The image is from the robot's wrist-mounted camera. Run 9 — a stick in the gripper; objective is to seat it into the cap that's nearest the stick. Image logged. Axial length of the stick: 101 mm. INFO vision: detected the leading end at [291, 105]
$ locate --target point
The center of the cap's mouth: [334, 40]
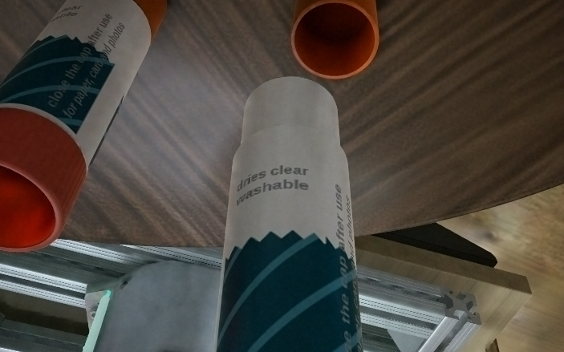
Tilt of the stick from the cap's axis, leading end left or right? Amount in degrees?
Left, 4°

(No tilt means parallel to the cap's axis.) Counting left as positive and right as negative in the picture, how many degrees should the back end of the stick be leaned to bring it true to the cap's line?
4°

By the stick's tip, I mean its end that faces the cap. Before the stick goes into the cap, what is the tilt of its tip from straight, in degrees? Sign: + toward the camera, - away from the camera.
+4°

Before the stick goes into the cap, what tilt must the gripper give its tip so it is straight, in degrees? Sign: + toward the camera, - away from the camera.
-4°

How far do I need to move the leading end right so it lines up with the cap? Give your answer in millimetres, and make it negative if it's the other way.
10

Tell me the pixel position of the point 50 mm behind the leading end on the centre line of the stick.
[289, 263]

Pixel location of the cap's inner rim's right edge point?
[374, 44]

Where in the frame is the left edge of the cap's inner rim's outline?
[294, 37]

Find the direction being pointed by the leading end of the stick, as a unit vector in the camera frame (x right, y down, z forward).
[-0.01, -0.72, 0.69]

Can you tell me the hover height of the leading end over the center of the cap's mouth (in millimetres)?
36 mm

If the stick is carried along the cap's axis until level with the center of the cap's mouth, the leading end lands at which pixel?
[299, 38]

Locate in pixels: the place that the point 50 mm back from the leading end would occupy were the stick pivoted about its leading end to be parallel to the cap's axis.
[273, 249]
